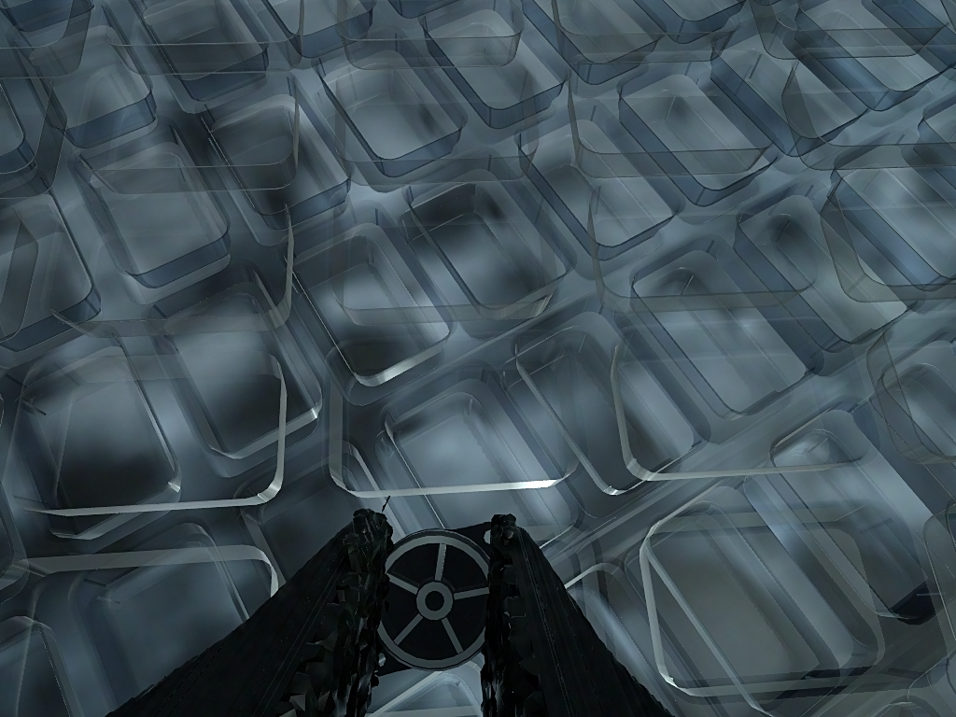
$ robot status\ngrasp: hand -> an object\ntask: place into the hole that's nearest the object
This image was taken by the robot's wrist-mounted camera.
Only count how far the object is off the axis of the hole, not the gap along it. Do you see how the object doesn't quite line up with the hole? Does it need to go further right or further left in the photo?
It needs to go further right.
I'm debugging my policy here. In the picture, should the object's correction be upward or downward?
Downward
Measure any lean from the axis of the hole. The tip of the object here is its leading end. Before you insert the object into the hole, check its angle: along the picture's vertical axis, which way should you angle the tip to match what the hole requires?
Down
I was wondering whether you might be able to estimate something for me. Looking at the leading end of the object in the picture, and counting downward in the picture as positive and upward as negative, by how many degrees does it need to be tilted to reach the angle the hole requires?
+12.4°
